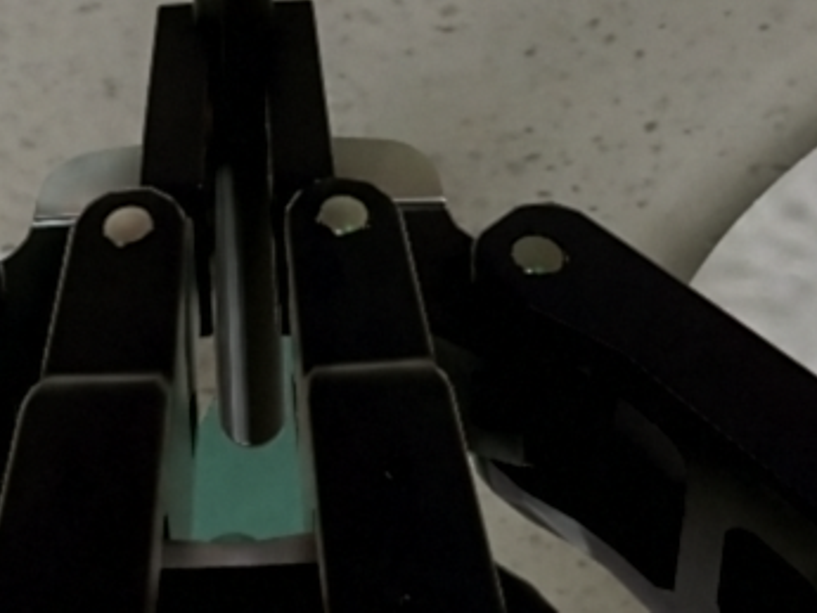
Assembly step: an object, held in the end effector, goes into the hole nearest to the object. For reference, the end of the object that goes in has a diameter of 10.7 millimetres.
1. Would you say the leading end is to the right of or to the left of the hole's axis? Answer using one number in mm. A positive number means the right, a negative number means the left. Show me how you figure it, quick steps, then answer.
Leading end at (252, 422), hole at (233, 574)
Gap along the axis ≈ 31.6 mm
Pushed straight in, it lands at (258, 571)
Its miss has a component of 25.8 px to the right
Scale that way ≈ 6.21 px/mm
Offset = 25.8 / 6.21 = 4.2 mm
So: +4.2
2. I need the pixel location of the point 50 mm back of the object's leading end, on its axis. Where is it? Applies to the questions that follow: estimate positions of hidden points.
(238, 151)
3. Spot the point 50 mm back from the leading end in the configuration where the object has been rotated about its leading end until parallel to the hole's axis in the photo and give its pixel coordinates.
(241, 150)
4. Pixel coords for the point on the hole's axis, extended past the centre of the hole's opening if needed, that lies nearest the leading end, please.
(225, 425)
